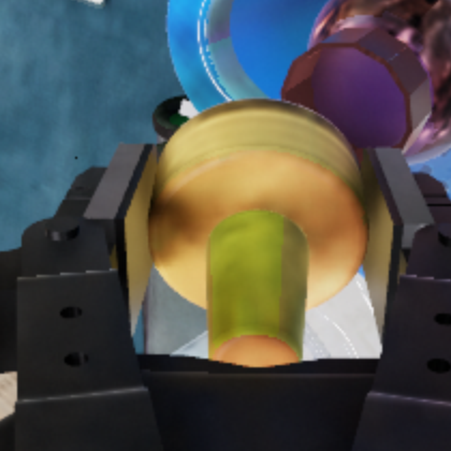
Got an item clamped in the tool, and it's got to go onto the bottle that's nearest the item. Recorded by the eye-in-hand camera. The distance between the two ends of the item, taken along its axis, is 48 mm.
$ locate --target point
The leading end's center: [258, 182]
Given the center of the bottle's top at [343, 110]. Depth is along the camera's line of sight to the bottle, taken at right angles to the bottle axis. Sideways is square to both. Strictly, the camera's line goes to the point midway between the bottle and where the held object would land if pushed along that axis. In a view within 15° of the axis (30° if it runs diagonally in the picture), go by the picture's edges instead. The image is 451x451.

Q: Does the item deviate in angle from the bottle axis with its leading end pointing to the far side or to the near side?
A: far side
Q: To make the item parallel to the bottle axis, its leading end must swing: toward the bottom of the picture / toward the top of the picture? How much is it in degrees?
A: 27 deg down
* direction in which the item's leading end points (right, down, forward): [0.01, -0.55, 0.83]
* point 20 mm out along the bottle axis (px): [309, 139]
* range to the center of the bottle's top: 19.9 cm
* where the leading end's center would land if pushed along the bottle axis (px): [343, 112]
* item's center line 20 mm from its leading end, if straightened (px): [206, 226]
